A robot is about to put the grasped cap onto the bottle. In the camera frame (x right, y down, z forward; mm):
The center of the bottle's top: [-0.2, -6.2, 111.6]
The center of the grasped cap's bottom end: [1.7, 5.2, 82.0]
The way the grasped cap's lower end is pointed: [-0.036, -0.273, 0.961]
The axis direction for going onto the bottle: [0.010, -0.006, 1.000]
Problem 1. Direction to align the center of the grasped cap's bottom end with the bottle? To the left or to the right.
Left
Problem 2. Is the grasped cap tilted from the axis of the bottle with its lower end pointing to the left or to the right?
Left
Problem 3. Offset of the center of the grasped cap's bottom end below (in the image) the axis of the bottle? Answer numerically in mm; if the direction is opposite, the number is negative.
11
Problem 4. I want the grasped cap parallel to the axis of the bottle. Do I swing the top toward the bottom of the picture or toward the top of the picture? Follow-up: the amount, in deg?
15.5 degrees up
